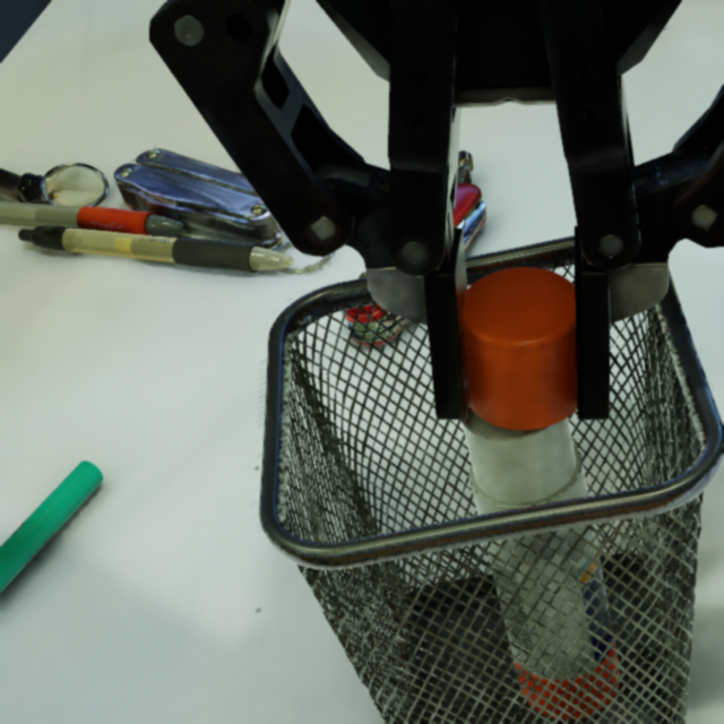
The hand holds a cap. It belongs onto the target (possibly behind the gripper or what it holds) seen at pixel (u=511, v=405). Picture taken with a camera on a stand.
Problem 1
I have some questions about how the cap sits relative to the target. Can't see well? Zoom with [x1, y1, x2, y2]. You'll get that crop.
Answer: [430, 250, 690, 510]
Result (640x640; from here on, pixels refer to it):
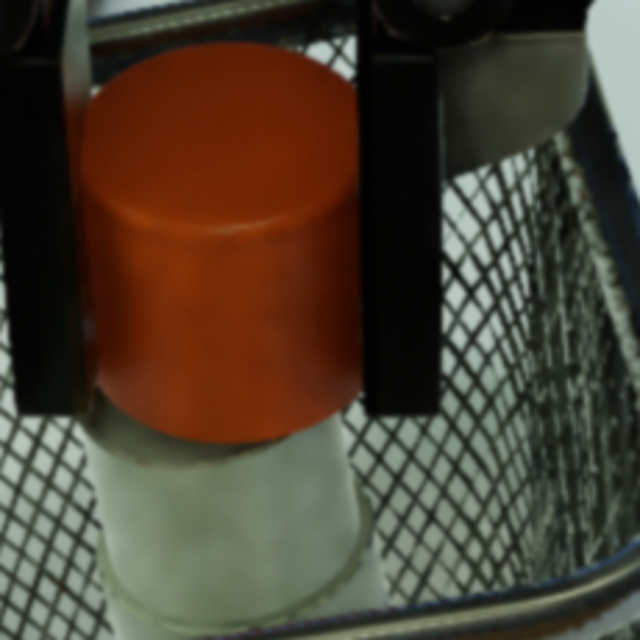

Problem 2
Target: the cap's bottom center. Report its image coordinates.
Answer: (235, 341)

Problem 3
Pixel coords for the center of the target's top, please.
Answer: (201, 382)

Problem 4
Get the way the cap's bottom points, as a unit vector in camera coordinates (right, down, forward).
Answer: [0.12, 0.74, 0.66]

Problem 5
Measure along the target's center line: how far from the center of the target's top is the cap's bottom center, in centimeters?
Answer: 0.2 cm

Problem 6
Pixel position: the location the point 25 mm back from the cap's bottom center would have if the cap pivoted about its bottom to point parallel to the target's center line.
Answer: (191, 126)

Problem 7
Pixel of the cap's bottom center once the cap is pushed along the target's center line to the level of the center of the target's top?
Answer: (238, 359)

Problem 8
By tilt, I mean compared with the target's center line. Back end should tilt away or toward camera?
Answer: away

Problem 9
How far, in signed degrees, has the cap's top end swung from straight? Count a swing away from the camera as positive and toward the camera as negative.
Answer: -4°

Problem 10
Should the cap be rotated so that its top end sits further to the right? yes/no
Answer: no

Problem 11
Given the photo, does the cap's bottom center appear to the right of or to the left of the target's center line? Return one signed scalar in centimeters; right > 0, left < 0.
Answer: 0.4

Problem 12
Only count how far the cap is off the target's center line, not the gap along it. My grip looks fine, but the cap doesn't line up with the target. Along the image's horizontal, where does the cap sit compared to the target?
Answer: To the right of it.

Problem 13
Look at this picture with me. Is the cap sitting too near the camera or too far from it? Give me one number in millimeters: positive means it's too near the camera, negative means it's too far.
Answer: -2 mm
